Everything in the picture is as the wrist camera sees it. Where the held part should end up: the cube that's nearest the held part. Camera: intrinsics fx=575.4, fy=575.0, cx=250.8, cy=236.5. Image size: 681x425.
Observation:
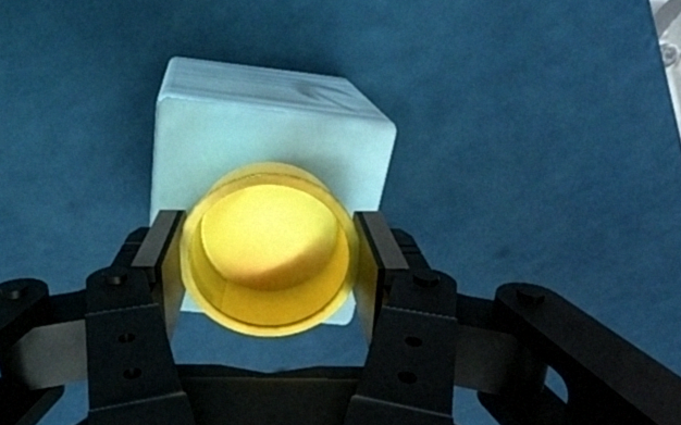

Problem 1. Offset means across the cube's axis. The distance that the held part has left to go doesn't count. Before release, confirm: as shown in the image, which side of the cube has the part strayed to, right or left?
Right
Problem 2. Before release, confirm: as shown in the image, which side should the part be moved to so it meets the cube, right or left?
Left
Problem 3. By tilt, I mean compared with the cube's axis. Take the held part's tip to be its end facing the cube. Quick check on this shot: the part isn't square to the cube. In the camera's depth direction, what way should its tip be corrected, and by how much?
Toward the camera, 2°
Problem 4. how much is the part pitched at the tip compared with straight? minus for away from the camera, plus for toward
-2°
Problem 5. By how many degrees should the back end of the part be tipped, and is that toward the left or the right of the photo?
5°, toward the right.
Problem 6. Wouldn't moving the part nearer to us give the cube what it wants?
No
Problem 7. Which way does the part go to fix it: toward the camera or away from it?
Away from the camera, 3.3 mm.
